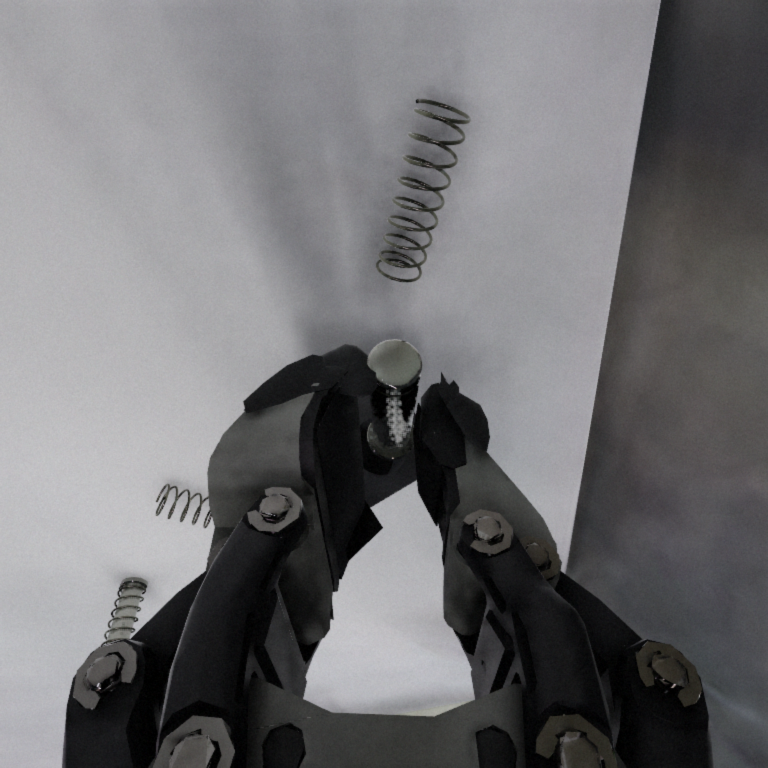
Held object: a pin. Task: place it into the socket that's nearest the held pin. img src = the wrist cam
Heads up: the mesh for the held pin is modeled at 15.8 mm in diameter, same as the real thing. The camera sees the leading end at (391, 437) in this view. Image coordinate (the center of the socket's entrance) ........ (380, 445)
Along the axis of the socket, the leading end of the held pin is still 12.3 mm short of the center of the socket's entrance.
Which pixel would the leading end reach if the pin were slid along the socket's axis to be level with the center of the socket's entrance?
(381, 445)

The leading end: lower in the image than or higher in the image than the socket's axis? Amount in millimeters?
0 mm

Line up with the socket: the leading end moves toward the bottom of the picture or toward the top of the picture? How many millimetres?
0 mm

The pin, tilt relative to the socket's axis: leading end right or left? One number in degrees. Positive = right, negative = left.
16

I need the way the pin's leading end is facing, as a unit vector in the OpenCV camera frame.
[0.00, 0.38, 0.93]

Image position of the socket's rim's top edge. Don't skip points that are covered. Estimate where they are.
(380, 417)

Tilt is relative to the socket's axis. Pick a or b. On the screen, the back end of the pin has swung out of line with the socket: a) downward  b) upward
b

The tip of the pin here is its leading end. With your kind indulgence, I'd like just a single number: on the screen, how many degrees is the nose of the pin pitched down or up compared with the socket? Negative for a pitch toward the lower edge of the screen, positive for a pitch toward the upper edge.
-2°

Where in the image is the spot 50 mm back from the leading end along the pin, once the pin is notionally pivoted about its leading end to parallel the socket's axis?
(454, 387)

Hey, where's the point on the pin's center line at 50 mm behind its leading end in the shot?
(393, 377)
